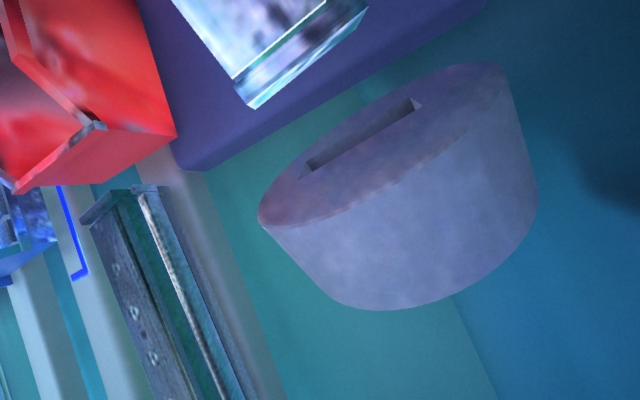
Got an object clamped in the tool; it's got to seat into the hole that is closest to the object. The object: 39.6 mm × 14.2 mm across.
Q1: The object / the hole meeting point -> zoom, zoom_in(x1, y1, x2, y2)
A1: zoom_in(140, 0, 480, 340)
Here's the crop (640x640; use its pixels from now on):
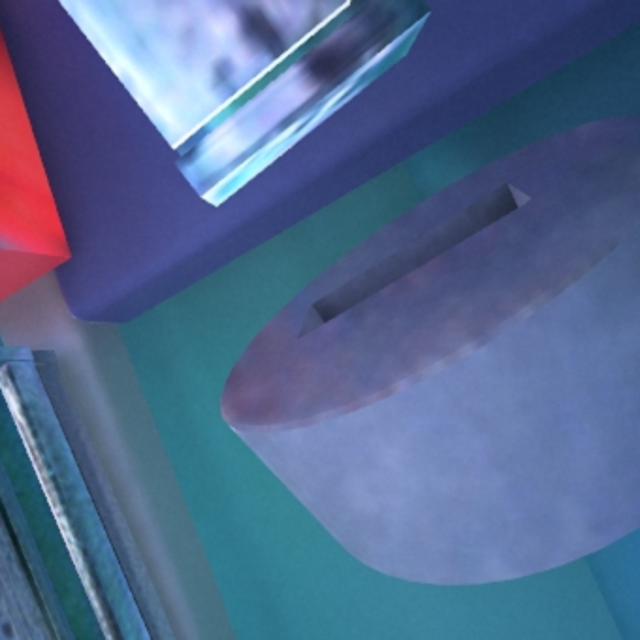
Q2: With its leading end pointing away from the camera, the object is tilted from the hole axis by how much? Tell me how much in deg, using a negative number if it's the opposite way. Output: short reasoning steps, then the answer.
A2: If it were straight, the object would be seen about 94° from end-on
It's seen about 100° from end-on
Its rear end leans 100 - 94 = 6° away from the camera, so its leading end points toward the camera
Answer: -6
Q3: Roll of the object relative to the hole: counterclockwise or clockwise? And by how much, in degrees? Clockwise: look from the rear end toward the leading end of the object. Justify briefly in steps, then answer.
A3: Across its leading end, its midline runs from (209, 202) to (418, 33)
Matched to the hole, that would run from (220, 202) to (424, 16)
So it's rolled about 18° counterclockwise
Answer: 18° counterclockwise
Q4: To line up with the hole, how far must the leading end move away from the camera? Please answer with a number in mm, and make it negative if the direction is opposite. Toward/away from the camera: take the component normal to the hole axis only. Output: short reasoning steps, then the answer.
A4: Leading end at (311, 119), hole at (400, 262)
Gap along the axis ≈ 26.1 mm
Pushed straight in, it lands at (399, 264)
Its miss has a component of 0.9 px toward the camera
Scale that way ≈ 1.47 px/mm
Offset = 0.9 / 1.47 = 0.6 mm
Answer: 0.6
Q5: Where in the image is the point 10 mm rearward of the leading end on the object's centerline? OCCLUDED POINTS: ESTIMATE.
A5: (268, 56)
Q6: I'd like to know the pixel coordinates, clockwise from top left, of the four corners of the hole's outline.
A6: (311, 304), (506, 182), (533, 199), (296, 340)
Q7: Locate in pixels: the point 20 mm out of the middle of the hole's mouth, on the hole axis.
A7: (335, 155)
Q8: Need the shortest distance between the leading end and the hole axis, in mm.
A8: 0.7
